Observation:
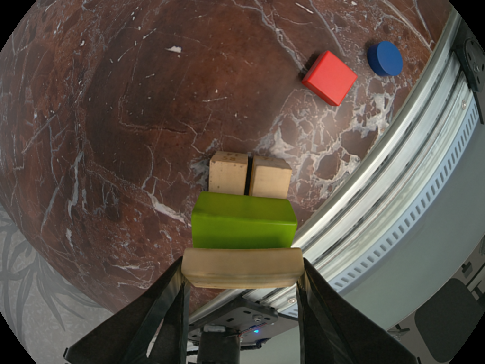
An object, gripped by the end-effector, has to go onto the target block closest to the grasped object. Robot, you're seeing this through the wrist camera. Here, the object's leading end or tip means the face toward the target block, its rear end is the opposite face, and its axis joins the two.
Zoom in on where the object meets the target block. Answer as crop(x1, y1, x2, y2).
crop(160, 120, 370, 330)
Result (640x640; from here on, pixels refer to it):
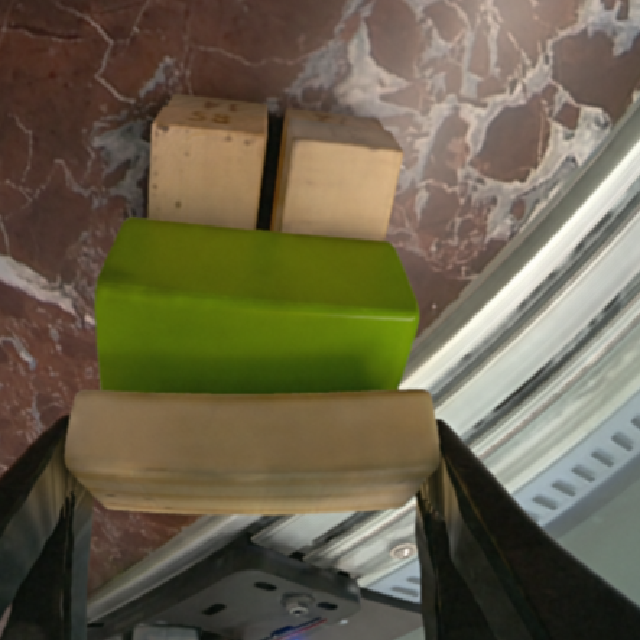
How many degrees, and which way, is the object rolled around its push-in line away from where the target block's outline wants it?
6° counterclockwise.
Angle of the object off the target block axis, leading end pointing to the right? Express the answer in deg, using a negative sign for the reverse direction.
-2
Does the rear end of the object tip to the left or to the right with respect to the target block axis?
right
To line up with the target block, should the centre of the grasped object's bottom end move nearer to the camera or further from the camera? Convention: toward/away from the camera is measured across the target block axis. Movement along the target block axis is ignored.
nearer
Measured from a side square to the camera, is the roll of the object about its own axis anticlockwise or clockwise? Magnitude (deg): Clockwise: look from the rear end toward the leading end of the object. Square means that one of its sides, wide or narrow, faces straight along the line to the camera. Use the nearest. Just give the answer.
anticlockwise, 1 degree
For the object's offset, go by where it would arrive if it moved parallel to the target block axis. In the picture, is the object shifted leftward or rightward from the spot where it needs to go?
It's shifted rightward.
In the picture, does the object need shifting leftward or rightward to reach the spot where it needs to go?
It needs shifting leftward.
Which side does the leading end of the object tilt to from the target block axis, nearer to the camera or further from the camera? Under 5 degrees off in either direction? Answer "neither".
nearer
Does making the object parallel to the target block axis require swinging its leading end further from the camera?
yes
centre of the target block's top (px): (251, 366)
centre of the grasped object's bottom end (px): (253, 424)
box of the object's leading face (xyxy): [74, 384, 431, 445]
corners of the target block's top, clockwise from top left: (91, 284), (424, 315), (388, 427), (99, 402)
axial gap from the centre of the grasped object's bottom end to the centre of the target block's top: 9.0 mm
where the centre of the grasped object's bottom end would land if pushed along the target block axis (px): (254, 391)
